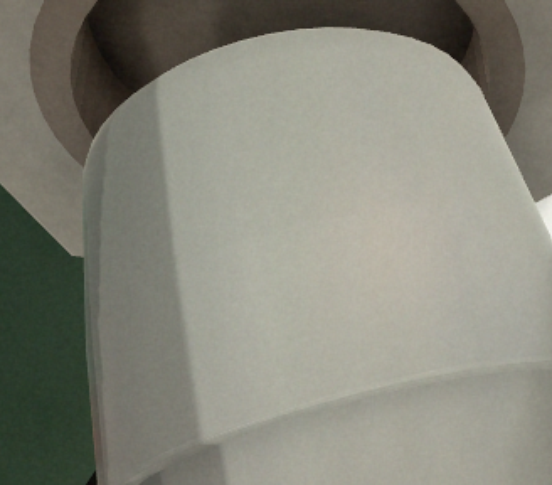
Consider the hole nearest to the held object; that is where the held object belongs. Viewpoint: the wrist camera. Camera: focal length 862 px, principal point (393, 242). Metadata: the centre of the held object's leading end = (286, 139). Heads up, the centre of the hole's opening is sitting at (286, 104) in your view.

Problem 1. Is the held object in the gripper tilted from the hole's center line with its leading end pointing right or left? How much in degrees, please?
11.8 degrees left
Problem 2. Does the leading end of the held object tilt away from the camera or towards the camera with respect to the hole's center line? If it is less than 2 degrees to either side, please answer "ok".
Towards
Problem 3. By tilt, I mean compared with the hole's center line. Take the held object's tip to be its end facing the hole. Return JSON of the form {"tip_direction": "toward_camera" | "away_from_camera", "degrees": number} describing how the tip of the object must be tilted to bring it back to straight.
{"tip_direction": "away_from_camera", "degrees": 9.4}
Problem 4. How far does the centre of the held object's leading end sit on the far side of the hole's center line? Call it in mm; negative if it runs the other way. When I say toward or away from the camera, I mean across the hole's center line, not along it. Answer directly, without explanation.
0.1
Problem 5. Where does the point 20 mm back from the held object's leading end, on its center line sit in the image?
(319, 271)
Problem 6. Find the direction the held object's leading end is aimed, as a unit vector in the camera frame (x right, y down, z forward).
[-0.26, -0.89, 0.37]
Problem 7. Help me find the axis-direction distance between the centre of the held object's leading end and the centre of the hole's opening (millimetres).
6.4
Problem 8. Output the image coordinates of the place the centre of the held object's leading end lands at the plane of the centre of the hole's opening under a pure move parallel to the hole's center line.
(286, 104)
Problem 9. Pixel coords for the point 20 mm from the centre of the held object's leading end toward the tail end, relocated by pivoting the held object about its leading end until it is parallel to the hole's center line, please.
(287, 262)
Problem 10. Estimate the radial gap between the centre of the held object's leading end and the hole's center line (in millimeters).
0.1
